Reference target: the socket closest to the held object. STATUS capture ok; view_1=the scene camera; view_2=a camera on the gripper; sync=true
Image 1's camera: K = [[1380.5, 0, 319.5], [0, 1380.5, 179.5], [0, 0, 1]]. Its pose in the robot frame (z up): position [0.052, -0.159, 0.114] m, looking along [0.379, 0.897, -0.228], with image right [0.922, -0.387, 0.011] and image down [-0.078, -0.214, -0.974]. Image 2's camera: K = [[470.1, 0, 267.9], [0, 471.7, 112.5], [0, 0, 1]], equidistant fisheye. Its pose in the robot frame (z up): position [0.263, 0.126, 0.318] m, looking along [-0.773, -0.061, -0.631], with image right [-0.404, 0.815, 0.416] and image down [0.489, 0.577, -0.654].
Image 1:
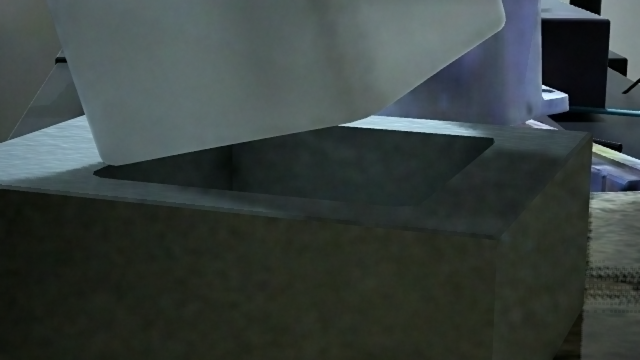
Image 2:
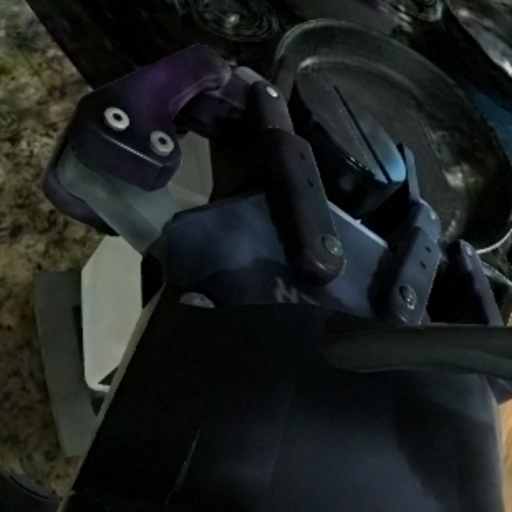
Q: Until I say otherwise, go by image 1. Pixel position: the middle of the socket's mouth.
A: (306,155)
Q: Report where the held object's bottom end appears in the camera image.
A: (312,95)
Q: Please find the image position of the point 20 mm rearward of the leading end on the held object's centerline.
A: (285,10)
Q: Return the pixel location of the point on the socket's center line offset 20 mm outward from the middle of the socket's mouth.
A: (307,70)
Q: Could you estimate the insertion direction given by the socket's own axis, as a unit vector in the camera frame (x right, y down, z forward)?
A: [-0.01, 0.97, 0.23]
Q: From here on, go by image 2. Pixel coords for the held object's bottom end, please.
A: (141,335)
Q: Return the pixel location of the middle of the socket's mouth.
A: (142,346)
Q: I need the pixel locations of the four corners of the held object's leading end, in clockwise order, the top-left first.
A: (80,267), (187,290), (207,399), (84,389)
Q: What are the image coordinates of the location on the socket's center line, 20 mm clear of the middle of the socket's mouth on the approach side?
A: (149,338)
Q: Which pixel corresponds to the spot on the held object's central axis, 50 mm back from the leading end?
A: (186,294)
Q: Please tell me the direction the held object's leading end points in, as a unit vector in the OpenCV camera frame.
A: [-0.61, 0.70, 0.39]
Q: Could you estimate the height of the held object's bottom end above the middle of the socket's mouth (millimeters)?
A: 15 mm
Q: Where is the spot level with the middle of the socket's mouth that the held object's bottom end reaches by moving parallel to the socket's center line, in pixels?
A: (137,342)
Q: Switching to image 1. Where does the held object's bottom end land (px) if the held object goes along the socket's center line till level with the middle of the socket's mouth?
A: (311,159)
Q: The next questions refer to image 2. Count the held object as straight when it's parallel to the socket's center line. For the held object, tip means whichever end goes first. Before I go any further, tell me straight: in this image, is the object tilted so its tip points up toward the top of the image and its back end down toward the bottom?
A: No
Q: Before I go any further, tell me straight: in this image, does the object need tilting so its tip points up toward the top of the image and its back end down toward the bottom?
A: Yes
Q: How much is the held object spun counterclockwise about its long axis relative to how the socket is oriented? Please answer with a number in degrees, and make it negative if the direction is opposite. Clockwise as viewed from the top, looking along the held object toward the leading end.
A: -11
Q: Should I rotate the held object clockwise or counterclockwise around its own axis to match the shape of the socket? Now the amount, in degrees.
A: counterclockwise, 11°
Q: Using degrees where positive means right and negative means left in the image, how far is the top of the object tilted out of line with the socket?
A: 13°
